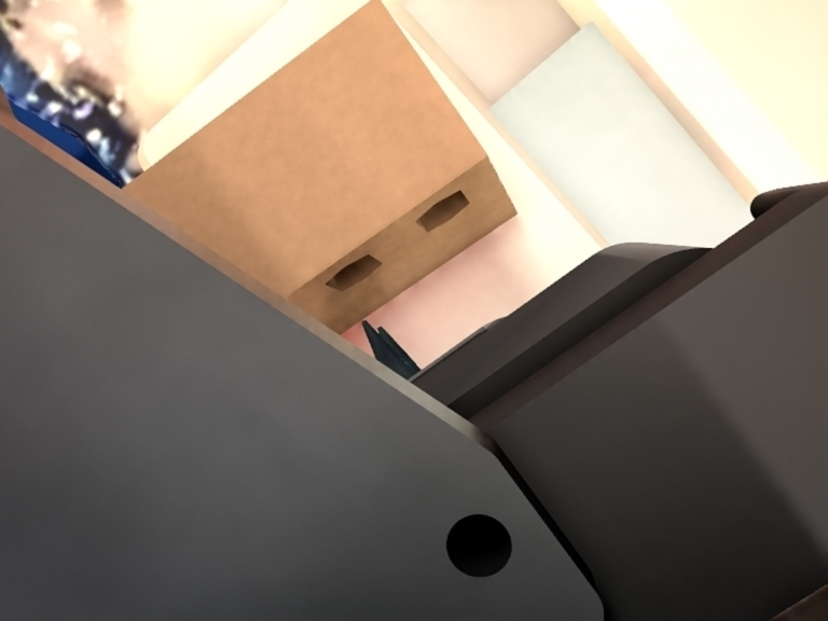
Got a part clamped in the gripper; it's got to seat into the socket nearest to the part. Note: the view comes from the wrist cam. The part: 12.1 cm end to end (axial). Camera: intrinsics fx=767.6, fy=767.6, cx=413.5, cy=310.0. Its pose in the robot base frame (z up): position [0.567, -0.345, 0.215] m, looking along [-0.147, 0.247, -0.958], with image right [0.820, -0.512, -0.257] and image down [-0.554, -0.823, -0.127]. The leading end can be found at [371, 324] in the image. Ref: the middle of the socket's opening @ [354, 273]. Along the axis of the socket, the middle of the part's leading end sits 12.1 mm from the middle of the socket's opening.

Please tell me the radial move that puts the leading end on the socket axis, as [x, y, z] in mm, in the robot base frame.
[1.7, 0.0, -3.3]

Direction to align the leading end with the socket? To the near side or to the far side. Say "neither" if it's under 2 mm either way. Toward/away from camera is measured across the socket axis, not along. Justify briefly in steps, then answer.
Leading end at [371, 324], socket at [354, 273]
Gap along the axis ≈ 12.1 mm
Pushed straight in, it lands at [342, 275]
Its miss has a component of 4.6 px to the near side
Scale that way ≈ 1.59 px/mm
Offset = 4.6 / 1.59 = 2.9 mm
Final answer: far side

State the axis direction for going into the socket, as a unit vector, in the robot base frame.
[0.00, 1.00, 0.00]

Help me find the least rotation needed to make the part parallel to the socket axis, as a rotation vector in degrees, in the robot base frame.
[-1, 0, -1]

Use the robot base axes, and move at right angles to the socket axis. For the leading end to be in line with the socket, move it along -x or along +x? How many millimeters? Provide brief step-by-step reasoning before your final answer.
Move right ≈ 2.4 mm, along [0.98, 0.00, -0.20]
Move to the far side ≈ 2.9 mm, along [-0.20, 0.00, -0.98]
x: 2.4 × 0.98 + 2.9 × -0.2 = 1.8 mm
Final answer: 1.8 mm +x

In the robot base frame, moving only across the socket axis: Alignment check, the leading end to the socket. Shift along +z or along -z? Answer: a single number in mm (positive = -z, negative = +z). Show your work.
Move right ≈ 2.4 mm, along [0.98, 0.00, -0.20]
Move to the far side ≈ 2.9 mm, along [-0.20, 0.00, -0.98]
z: 2.4 × -0.2 + 2.9 × -0.98 = -3.3 mm
Final answer: 3.3
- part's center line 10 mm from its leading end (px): [397, 365]
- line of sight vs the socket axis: 71°
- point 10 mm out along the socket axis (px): [378, 313]
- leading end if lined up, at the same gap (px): [383, 321]
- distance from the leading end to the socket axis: 3.8 mm
